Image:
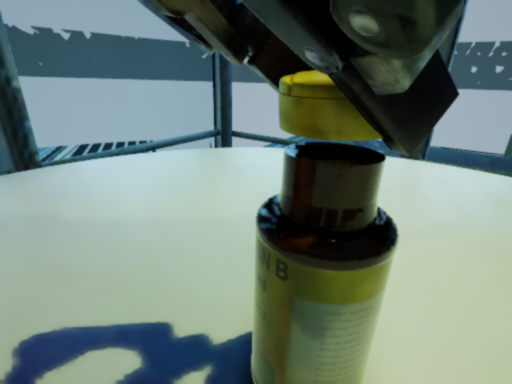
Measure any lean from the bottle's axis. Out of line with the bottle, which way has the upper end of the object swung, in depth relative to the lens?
Toward the lens
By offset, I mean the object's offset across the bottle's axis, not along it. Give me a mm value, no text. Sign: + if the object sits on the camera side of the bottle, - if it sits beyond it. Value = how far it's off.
-7.6
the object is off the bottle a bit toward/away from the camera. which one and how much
away, 7.6 mm
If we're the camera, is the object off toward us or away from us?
away from us
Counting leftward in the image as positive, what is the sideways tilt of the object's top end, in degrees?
1.7°
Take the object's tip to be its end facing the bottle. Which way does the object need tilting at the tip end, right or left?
Left
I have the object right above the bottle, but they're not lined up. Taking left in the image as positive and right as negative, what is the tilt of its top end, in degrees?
1.7°
